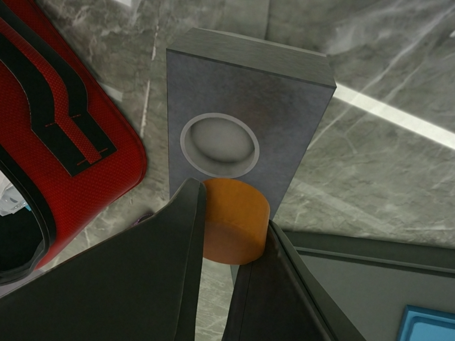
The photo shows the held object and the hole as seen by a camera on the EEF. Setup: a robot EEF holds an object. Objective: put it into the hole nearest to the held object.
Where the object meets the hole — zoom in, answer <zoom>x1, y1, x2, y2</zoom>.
<zoom>150, 40, 370, 260</zoom>
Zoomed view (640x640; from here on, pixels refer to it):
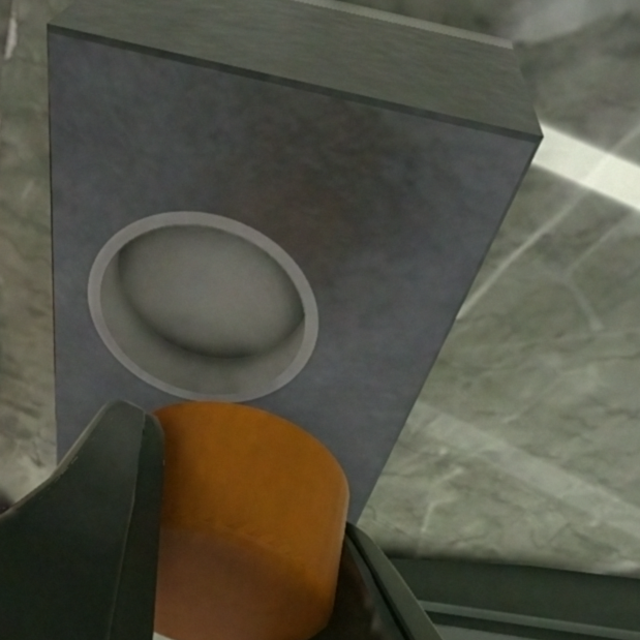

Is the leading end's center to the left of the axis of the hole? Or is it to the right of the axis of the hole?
right

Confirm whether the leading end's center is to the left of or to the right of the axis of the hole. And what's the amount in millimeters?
10 mm right

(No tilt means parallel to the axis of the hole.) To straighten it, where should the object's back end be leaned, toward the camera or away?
It should be leaned toward the camera.

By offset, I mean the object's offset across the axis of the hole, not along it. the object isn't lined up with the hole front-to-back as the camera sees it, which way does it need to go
forward, toward the camera

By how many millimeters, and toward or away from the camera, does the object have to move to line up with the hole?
1 mm toward the camera.

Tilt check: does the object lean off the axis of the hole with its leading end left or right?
right

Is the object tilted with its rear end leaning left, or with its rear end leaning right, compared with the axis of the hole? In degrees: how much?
2 degrees left

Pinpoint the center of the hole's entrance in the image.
(200, 317)

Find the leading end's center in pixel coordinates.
(232, 482)

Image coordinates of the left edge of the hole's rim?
(100, 288)

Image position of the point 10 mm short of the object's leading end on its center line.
(213, 553)

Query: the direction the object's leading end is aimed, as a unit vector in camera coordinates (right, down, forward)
[0.22, -0.68, 0.69]

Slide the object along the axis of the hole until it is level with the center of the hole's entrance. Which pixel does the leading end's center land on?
(264, 343)

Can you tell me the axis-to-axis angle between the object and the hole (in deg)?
3
